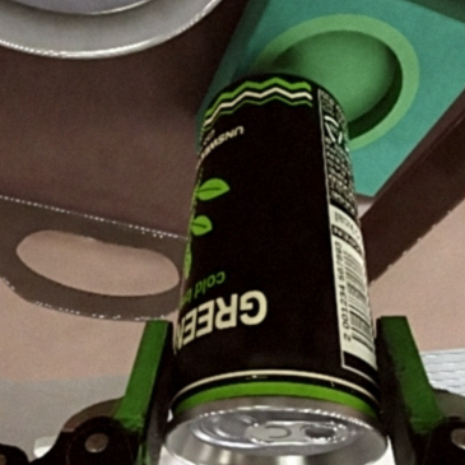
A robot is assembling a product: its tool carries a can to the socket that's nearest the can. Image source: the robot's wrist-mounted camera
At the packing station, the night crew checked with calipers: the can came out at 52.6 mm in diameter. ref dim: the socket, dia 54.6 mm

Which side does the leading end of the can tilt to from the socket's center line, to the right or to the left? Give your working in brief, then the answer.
Leading end at x=273, y=113
50 mm back along its center line: x=274, y=217
If it were straight, that would be at x=289, y=216
The difference has a component of 15.4 px to the left
At about 3.14 px/mm, that's 15.4 / 3.14 = 4.9 mm
Its rear end leans asin(4.9 / 50) = 6° that way, so its leading end points to the right
So: Right
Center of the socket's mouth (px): x=330, y=93
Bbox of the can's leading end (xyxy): [216, 66, 331, 154]
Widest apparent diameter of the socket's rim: 147 px
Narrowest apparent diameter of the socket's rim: 111 px
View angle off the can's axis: 41°
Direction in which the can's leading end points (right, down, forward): [0.03, -0.74, 0.67]
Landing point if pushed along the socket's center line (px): x=272, y=105
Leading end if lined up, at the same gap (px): x=332, y=101
